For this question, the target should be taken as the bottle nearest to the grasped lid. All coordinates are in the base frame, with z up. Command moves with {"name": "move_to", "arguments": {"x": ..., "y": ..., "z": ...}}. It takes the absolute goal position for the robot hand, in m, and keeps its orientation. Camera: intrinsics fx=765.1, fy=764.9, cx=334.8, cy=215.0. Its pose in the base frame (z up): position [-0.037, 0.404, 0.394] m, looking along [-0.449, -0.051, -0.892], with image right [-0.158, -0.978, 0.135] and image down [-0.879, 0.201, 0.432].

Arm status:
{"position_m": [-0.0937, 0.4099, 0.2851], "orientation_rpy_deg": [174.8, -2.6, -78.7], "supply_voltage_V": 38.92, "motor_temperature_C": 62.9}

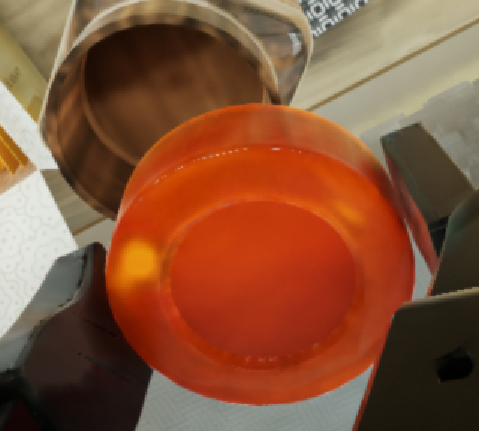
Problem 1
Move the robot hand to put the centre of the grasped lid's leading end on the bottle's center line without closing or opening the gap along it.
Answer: {"name": "move_to", "arguments": {"x": -0.0770, "y": 0.4215, "z": 0.2851}}
